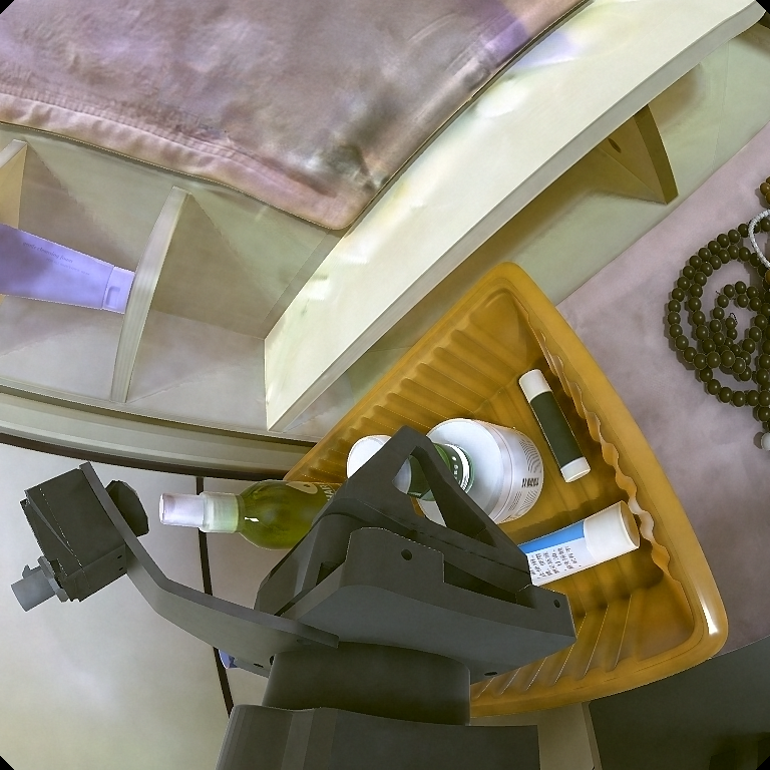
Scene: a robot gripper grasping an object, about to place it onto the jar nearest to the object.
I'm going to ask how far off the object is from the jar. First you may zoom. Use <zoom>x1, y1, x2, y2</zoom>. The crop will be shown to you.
<zoom>320, 390, 460, 530</zoom>
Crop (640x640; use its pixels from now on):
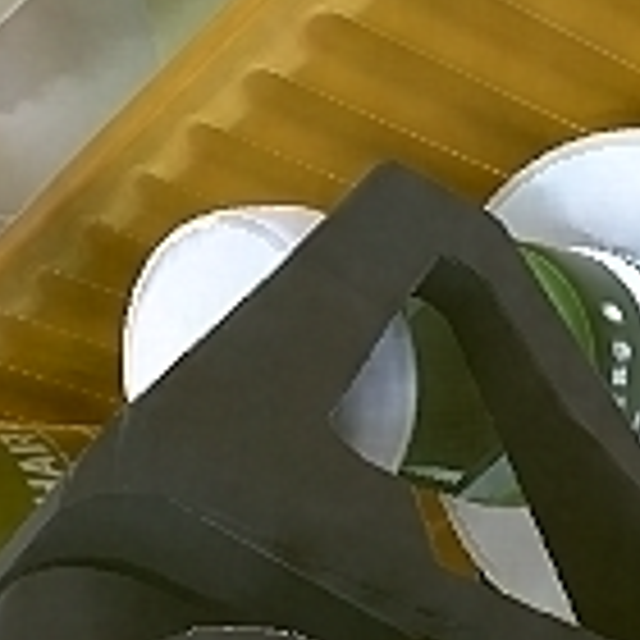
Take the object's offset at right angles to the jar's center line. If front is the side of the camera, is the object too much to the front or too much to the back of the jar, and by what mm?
Too much to the back, 1.6 mm.
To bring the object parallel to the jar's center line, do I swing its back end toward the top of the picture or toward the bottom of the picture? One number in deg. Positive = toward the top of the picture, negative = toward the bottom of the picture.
8
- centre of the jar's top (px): (437,372)
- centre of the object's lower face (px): (296,368)
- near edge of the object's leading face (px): (420,375)
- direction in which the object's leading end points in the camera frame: [0.72, 0.07, 0.69]
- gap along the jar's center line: 18.1 mm
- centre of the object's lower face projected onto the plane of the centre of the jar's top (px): (425,376)
